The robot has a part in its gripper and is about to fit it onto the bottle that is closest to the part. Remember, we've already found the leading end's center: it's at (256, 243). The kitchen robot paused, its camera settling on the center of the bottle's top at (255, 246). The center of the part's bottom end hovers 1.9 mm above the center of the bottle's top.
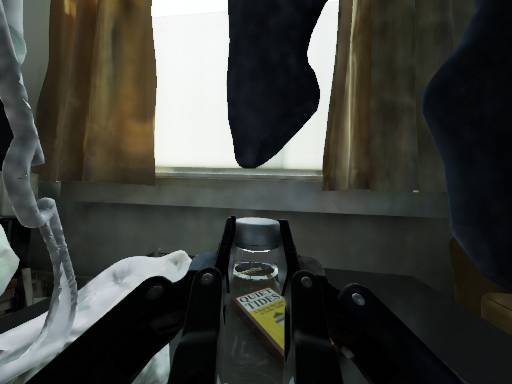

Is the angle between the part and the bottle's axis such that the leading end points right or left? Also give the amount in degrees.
0 deg
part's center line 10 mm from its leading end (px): (257, 227)
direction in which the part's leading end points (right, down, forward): [-0.05, 1.00, -0.01]
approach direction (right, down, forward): [-0.04, 1.00, -0.02]
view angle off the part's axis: 74 deg
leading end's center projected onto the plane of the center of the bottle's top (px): (256, 246)
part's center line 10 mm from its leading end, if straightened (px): (257, 227)
